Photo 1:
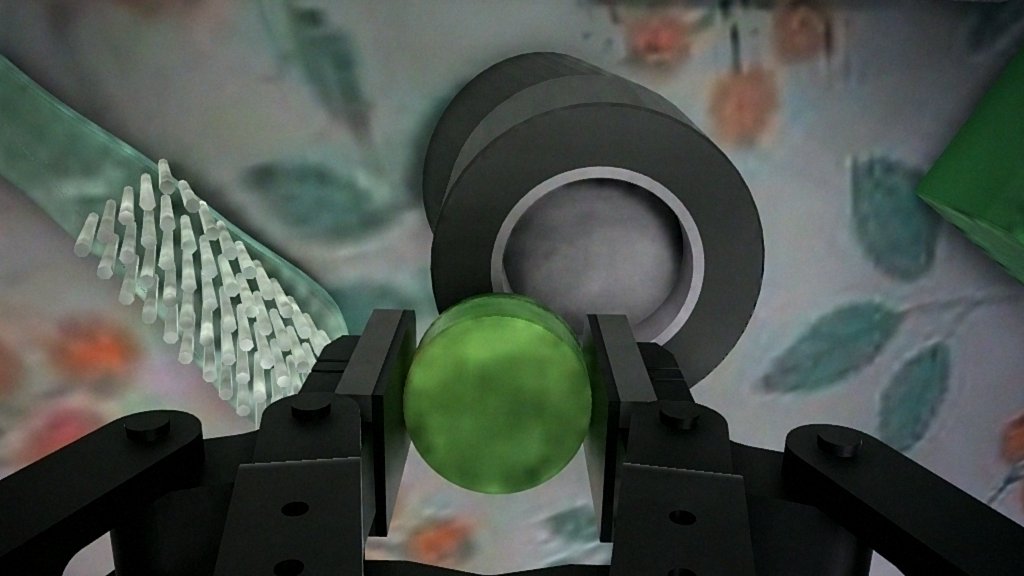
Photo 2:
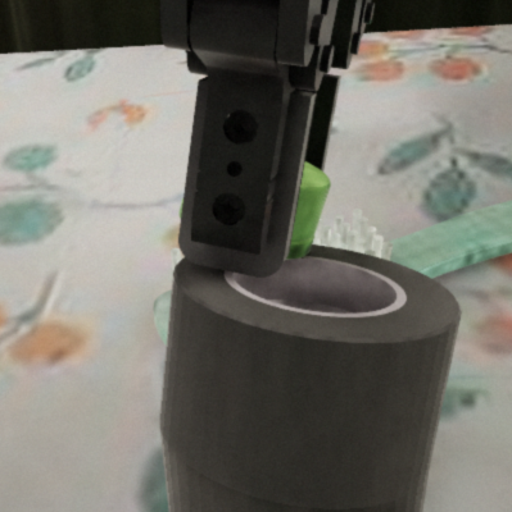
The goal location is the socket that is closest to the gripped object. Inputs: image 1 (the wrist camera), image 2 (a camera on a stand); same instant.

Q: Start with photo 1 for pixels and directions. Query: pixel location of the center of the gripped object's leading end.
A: (499, 377)
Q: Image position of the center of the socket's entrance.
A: (597, 271)
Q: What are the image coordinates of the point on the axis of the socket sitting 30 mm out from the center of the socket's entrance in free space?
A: (614, 343)
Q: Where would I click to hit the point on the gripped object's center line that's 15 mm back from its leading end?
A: (497, 404)
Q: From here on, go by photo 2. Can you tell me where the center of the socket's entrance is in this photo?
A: (313, 283)
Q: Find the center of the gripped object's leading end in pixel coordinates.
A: (243, 230)
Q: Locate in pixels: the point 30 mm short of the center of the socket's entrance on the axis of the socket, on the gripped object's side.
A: (335, 137)
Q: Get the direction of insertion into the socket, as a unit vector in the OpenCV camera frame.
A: [-0.06, 0.95, 0.32]
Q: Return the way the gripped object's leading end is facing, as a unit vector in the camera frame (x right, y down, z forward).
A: [-0.23, 0.90, 0.37]
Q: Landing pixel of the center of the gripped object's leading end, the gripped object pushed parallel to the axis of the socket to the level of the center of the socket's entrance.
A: (241, 246)
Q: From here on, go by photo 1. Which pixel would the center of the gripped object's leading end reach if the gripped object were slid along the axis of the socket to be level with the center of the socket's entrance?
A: (500, 368)
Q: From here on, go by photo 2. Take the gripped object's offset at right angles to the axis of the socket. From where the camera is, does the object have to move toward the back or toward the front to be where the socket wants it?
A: front
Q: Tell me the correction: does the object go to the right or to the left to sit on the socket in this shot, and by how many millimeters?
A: To the right, 16.0 millimeters
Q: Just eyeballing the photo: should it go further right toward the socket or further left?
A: It should go further right.
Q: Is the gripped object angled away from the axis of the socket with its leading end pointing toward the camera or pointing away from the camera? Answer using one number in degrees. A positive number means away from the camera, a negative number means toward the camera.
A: 1.3
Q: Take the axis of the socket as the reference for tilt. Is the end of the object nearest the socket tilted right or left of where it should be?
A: left
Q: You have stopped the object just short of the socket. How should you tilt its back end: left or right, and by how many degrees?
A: Left, 10.2°
